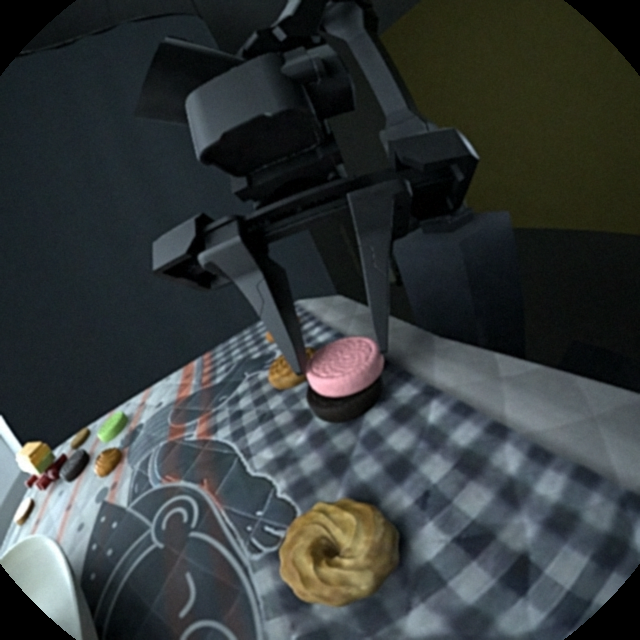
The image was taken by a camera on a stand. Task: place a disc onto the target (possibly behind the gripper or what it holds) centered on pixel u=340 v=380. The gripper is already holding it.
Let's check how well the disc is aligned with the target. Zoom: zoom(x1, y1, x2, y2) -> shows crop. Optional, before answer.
zoom(290, 300, 440, 450)
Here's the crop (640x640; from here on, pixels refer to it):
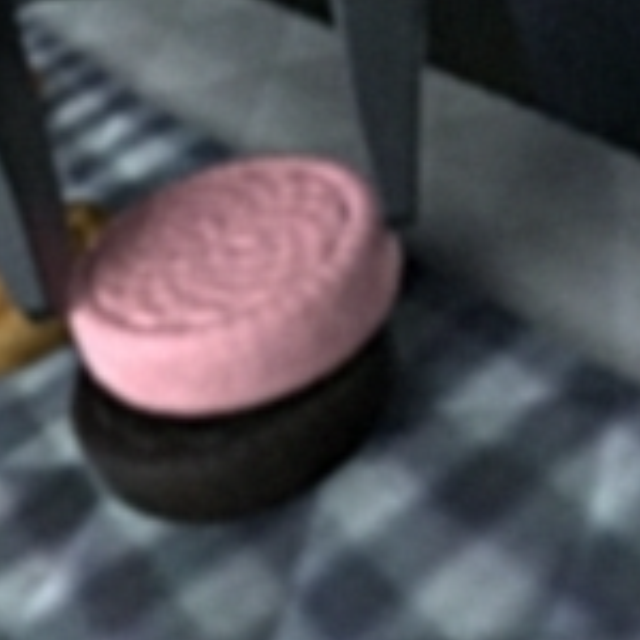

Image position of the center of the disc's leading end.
(243, 306)

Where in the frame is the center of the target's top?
(215, 344)

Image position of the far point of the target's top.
(180, 267)

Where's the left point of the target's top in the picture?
(63, 415)

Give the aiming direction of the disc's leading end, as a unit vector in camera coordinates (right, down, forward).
[0.34, 0.87, 0.36]

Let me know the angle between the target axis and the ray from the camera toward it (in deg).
56

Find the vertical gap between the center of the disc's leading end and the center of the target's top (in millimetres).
2.2

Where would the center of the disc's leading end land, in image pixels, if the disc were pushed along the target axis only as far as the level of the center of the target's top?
(249, 319)

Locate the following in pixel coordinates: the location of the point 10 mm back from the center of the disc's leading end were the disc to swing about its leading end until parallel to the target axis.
(213, 241)

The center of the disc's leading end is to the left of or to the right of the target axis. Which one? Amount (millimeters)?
5.1 mm right

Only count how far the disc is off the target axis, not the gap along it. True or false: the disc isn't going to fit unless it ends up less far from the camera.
True

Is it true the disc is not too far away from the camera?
No

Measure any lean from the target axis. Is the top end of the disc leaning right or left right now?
Right
